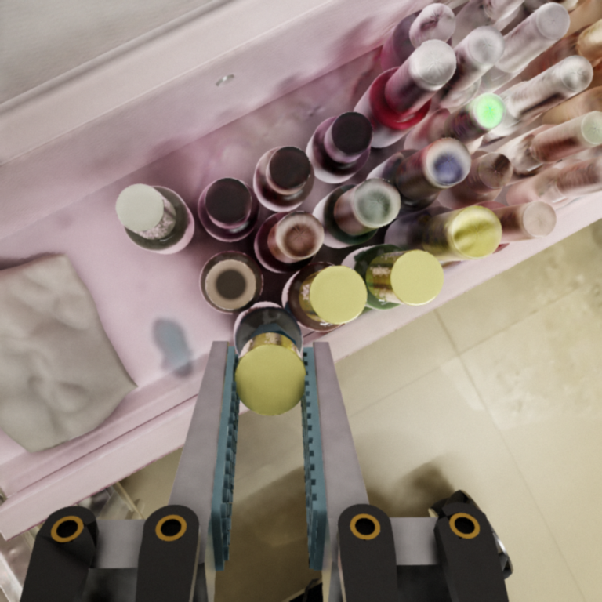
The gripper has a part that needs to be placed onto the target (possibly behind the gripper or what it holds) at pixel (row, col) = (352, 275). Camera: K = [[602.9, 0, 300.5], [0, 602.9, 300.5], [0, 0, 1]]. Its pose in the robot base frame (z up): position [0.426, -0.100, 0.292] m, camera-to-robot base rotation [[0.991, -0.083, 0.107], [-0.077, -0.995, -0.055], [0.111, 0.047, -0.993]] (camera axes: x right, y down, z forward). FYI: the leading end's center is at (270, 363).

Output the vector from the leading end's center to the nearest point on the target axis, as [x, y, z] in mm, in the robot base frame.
[2.5, 2.3, 0.0]
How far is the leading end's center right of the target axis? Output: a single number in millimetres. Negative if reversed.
-2
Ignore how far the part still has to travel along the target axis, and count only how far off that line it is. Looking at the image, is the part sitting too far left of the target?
Yes
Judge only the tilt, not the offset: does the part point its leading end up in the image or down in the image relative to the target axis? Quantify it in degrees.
Down, 1°
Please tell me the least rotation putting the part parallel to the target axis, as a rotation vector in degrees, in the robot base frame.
[1, 3, 0]
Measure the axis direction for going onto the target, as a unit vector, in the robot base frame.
[0.00, 0.00, -1.00]
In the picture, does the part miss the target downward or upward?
It misses downward in the picture.
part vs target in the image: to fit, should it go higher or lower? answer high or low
high
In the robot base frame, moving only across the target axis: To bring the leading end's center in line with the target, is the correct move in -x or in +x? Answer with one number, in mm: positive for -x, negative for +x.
-2
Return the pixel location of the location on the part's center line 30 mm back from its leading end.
(270, 377)
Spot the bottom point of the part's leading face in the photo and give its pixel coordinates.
(270, 393)
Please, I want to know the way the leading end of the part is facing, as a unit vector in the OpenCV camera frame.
[-0.06, -0.03, 1.00]
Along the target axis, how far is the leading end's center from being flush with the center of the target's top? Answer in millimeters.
Hard to tell from nearly end-on: roughly 2 to 24 mm. A look from the side would help.
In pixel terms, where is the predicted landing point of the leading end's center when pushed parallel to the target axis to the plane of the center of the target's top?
(268, 359)
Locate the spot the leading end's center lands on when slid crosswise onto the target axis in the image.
(276, 355)
